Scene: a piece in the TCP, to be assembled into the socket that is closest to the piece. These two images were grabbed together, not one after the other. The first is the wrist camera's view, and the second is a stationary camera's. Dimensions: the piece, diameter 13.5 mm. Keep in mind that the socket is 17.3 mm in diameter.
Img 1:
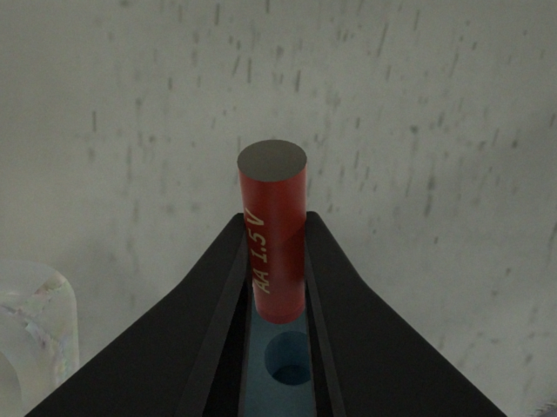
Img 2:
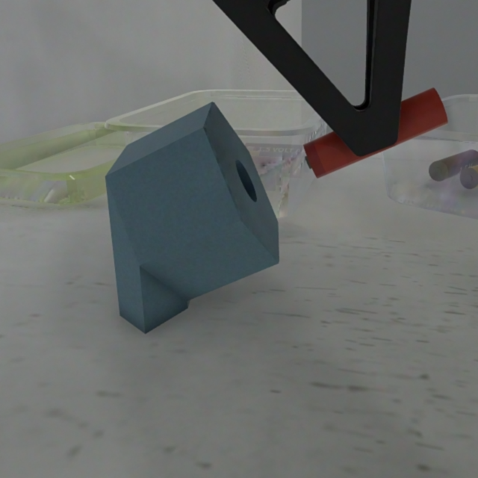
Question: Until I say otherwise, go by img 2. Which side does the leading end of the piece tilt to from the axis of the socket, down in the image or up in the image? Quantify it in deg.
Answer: up, 1 deg
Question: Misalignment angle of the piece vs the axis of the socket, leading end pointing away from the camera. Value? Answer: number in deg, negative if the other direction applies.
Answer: -1
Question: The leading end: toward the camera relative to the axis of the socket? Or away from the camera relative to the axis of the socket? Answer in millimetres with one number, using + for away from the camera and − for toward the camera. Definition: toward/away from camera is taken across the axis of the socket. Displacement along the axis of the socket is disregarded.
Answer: +3.6
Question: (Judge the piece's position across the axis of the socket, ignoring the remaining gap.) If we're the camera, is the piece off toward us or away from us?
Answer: away from us
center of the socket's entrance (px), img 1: (292, 356)
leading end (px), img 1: (280, 304)
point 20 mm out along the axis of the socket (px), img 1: (292, 322)
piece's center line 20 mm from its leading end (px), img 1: (277, 257)
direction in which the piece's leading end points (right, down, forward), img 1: [0.04, 0.73, 0.69]
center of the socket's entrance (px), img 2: (246, 180)
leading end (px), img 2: (307, 162)
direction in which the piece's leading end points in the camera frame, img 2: [-0.90, 0.37, 0.24]
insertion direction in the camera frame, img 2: [-0.89, 0.38, 0.25]
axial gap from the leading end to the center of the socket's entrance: 22.8 mm
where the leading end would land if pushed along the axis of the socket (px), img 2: (251, 188)
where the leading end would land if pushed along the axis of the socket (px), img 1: (282, 345)
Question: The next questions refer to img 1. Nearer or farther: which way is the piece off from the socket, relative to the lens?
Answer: Farther
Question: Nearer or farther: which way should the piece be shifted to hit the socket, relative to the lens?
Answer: Nearer
